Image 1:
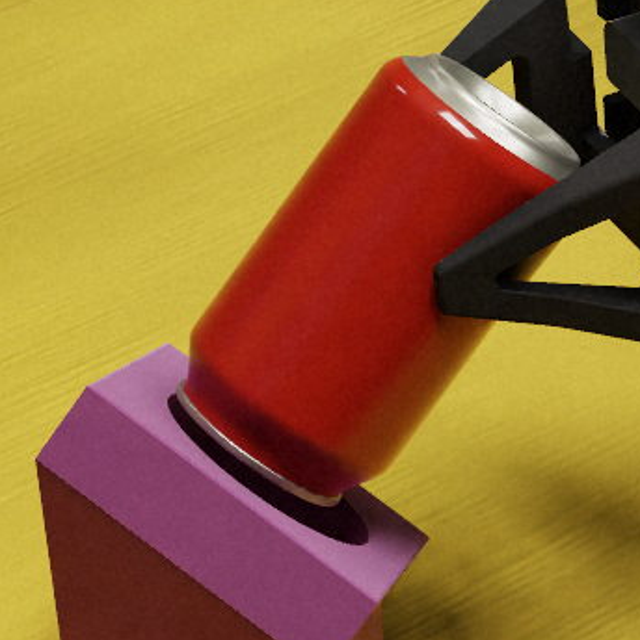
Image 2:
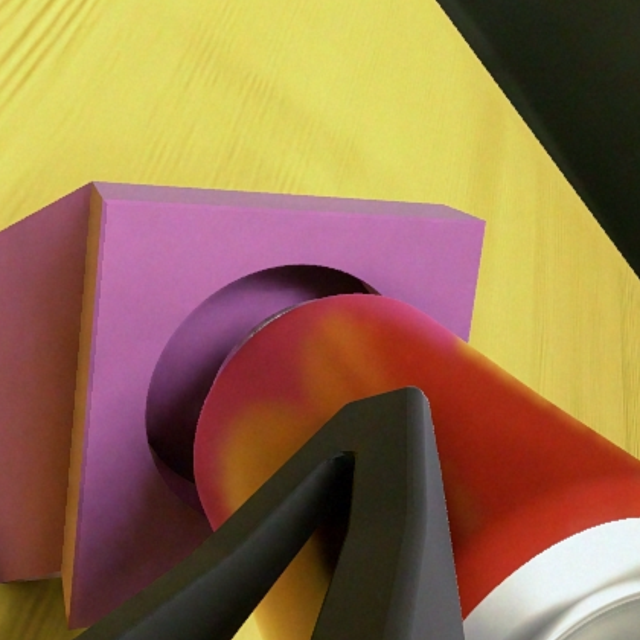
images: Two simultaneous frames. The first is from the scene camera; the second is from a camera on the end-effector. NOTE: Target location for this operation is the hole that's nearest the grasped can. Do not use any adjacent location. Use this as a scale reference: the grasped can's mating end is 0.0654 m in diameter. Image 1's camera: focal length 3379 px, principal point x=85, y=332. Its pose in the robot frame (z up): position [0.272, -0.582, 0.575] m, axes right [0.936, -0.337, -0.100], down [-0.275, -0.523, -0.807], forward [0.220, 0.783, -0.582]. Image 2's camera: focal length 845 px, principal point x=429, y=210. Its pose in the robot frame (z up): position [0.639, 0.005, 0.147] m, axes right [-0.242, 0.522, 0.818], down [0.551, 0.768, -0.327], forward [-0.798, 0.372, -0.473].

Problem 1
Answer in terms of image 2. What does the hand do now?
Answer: Shift the grasped can 6.2 mm left and 1.7 mm up in the image. Then slide it straight in.

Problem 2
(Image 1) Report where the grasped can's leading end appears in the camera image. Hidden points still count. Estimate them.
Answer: x=255, y=447

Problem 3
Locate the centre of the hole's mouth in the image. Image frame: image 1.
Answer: x=268, y=468

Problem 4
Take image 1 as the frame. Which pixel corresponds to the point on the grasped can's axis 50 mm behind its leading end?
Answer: x=362, y=300

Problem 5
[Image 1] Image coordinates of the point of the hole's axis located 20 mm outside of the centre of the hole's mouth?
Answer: x=311, y=410

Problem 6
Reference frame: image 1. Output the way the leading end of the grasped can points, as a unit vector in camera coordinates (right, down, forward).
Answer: [-0.56, 0.80, 0.22]

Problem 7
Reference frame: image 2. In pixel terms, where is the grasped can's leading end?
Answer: x=317, y=403

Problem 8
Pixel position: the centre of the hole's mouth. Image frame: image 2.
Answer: x=289, y=398

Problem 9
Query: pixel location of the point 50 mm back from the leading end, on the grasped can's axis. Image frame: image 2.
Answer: x=403, y=506

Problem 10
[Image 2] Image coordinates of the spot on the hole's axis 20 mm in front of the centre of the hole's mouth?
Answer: x=316, y=433

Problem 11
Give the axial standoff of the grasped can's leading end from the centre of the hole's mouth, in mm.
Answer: 2.3 mm

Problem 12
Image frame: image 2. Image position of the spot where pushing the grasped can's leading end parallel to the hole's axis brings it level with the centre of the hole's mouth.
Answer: x=314, y=400

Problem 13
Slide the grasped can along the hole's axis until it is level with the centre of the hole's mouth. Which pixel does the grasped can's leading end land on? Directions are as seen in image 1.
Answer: x=250, y=454

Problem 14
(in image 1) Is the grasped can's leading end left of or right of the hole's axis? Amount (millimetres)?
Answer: left, 6.3 mm

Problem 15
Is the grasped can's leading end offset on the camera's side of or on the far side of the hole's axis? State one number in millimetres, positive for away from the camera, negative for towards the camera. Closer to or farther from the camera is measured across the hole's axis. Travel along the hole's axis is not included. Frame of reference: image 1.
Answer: 1.2
